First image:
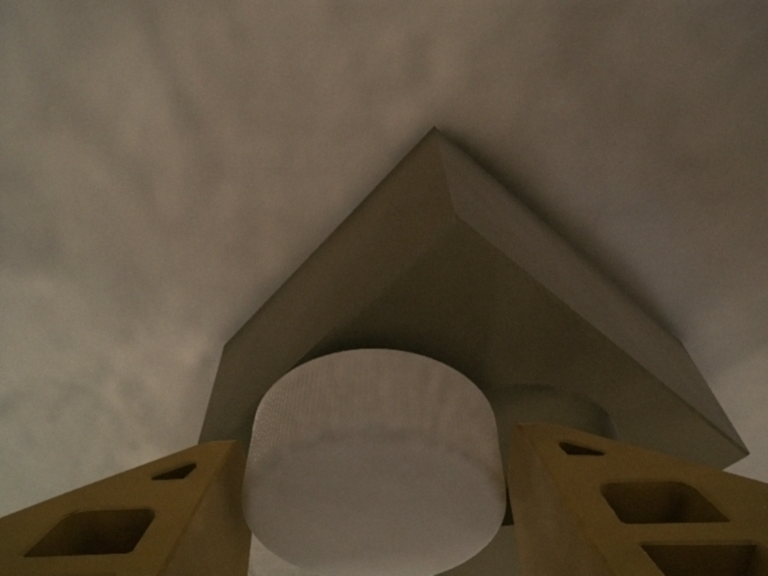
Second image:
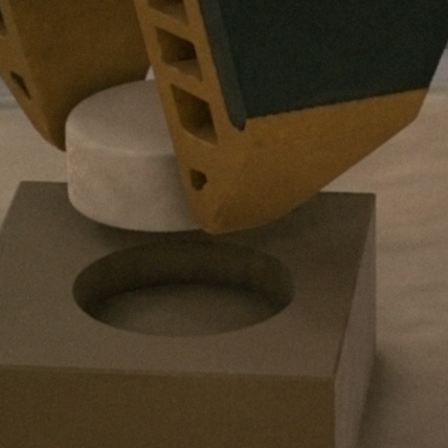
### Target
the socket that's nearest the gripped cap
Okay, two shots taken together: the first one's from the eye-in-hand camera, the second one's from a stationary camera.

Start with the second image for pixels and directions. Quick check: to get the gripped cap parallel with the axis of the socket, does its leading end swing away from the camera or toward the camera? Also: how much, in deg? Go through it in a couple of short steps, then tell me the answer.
If it were straight, the gripped cap would be seen about 66° from end-on
It's seen about 67° from end-on
Its rear end leans 67 - 66 = 1° away from the camera, so its leading end points toward the camera
So: Away, 1 deg
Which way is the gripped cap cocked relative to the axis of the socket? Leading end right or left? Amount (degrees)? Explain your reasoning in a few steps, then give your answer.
Leading end at (175, 188)
10 mm back along its center line: (172, 133)
If it were straight, that would be at (173, 133)
The difference has a component of 1.9 px left
At about 5.97 px/mm, that's 1.9 / 5.97 = 0.3 mm
Its rear end leans asin(0.3 / 10) = 2° that way, so its leading end points right
So: Right, 2 deg
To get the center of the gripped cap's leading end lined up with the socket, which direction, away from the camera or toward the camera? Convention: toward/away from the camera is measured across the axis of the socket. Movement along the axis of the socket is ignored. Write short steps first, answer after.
The second image: leading end at (175, 188), socket at (184, 287)
The first image: leading end at (375, 437), socket at (510, 462)
Let g be the gap along the axis, d the offset away from the second image's camera, and s the offset to the right in the second image
s ≈ -1.2 mm
In the second image it looks 16.7 mm out along the axis: 0.9 g + 0.43 d = 16.7
In the first image it looks -7.1 mm out along the axis: 0.79 g - 0.46 d - 0.41 s = -7.1
Solving: g = 5.9 mm, d = 26.6 mm
So: Toward
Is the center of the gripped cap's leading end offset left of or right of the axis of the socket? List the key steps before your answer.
Leading end at (175, 188), socket at (184, 287)
Gap along the axis ≈ 5.8 mm
Pushed straight in, it lands at (176, 219)
Its miss has a component of 7.0 px left
Scale that way ≈ 6.02 px/mm
Offset = 7.0 / 6.02 = 1.2 mm
So: Left
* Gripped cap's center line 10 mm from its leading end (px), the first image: (374, 494)
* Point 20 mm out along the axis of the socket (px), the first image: (536, 573)
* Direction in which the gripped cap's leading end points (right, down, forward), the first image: [0.00, -0.60, 0.80]
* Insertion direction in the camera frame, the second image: [0.00, 0.89, 0.46]
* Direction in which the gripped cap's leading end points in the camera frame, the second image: [0.04, 0.90, 0.44]
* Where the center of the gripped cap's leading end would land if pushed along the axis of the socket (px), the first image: (374, 408)
